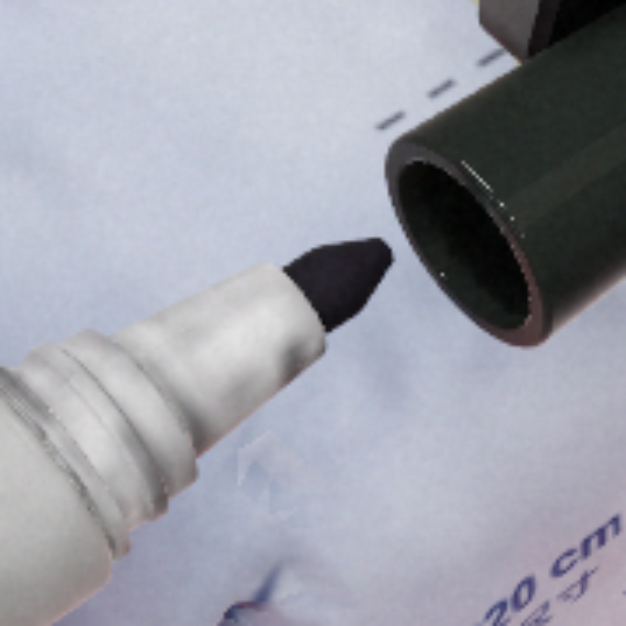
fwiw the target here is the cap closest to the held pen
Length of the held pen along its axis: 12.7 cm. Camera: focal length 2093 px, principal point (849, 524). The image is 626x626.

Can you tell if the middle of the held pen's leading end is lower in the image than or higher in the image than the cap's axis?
Higher
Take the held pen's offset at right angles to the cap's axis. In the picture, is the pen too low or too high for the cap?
It's too high in the picture.
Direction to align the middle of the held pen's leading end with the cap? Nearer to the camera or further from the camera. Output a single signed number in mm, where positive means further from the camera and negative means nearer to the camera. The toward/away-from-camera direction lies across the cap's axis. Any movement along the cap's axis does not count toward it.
-1.4
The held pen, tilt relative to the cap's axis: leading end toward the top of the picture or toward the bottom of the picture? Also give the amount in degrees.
1.2° down
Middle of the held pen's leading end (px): (386, 248)
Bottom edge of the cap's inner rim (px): (520, 326)
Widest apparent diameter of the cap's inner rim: 196 px
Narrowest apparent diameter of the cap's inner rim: 74 px
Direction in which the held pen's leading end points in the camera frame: [0.69, -0.57, 0.44]
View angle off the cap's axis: 67.3°
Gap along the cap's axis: 3.9 mm
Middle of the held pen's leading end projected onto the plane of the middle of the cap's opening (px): (432, 217)
